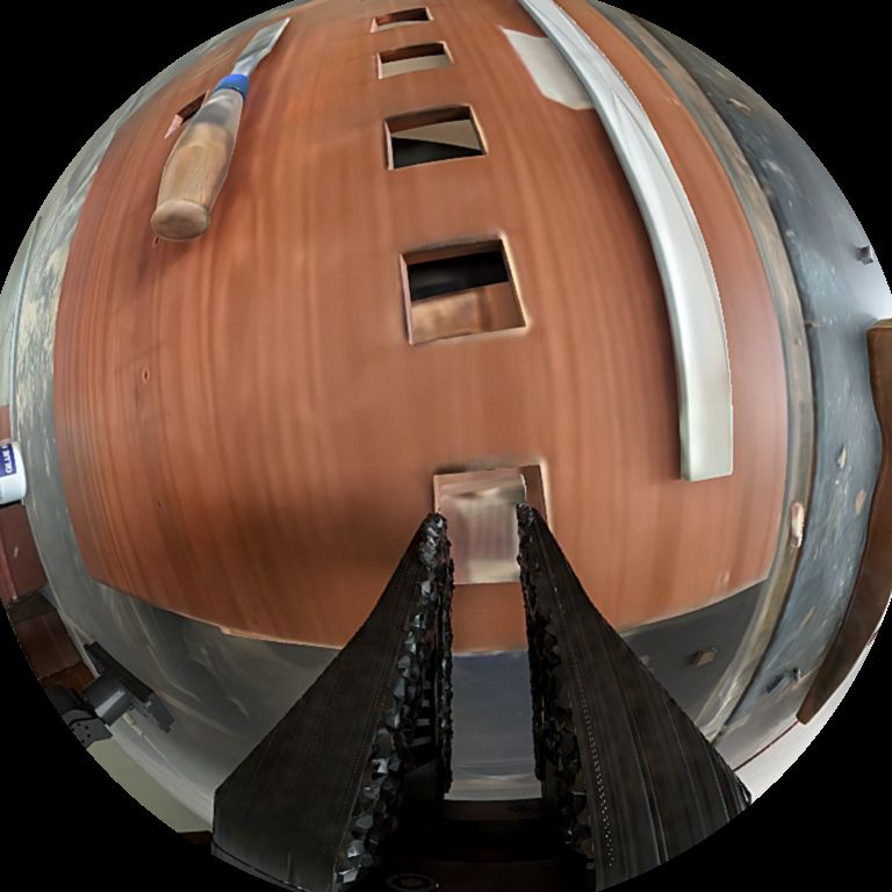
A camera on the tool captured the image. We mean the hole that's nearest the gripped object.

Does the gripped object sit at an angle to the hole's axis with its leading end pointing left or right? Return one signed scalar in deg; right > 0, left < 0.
2
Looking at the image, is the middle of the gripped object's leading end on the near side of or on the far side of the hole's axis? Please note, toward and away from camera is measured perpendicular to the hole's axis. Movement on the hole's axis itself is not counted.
Near side
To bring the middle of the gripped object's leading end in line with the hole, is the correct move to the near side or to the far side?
Far side
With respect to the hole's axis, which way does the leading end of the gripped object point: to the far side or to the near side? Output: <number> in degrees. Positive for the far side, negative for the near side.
-18
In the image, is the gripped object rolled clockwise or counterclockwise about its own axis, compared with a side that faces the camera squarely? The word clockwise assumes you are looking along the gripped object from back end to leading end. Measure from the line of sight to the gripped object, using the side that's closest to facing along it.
Counterclockwise
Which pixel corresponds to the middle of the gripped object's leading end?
(483, 528)
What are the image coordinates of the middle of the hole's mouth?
(490, 516)
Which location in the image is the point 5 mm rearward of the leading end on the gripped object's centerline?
(483, 539)
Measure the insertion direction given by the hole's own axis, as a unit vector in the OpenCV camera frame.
[0.10, -0.13, 0.99]
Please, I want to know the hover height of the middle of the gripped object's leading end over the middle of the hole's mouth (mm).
11.5
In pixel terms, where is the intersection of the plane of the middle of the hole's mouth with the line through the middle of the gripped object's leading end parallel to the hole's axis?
(483, 514)
